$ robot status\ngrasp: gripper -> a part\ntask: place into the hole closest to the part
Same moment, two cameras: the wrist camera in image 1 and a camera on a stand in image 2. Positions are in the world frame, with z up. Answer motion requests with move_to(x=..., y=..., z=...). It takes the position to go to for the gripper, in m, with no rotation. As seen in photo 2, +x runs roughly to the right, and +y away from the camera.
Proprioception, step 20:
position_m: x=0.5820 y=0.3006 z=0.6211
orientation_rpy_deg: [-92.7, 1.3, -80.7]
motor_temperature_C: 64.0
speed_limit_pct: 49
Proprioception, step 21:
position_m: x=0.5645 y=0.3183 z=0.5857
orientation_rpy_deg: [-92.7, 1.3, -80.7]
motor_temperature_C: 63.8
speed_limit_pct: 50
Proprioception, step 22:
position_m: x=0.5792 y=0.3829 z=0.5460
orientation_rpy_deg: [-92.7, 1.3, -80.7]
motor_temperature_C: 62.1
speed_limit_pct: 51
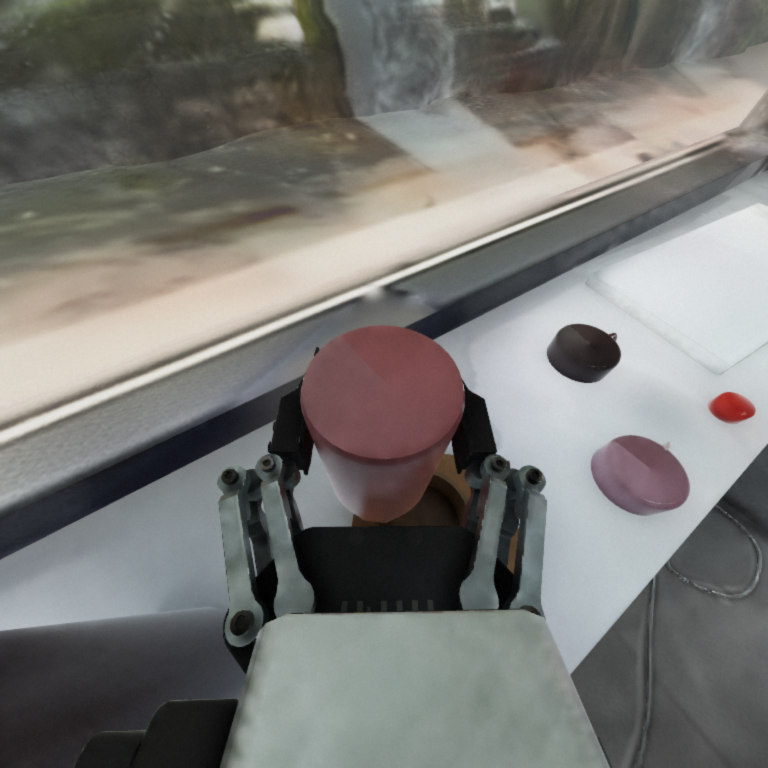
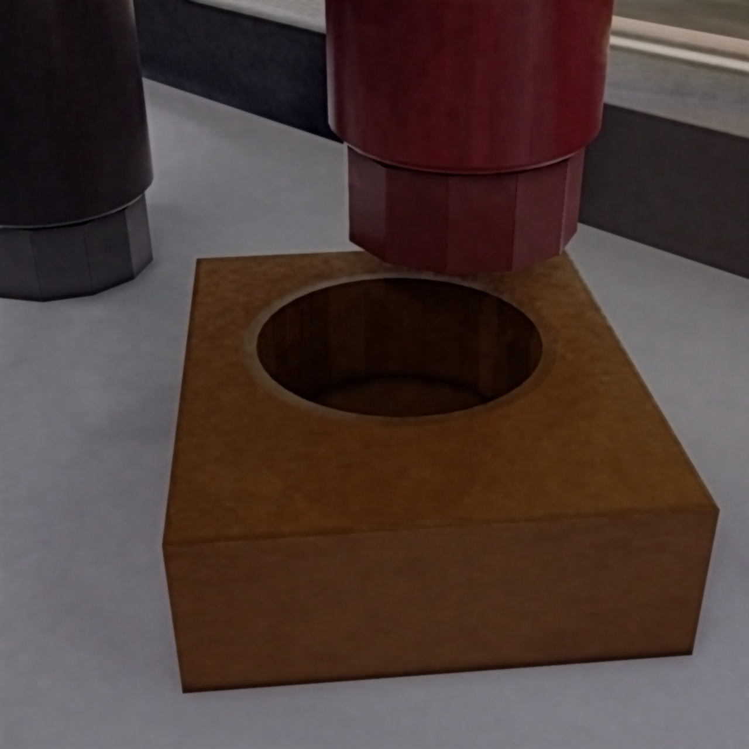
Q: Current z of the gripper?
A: 0.5460 m
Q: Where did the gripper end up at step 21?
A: x=0.5645 y=0.3183 z=0.5857
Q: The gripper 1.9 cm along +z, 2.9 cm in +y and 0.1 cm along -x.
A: move_to(x=0.5782, y=0.4119, z=0.5650)
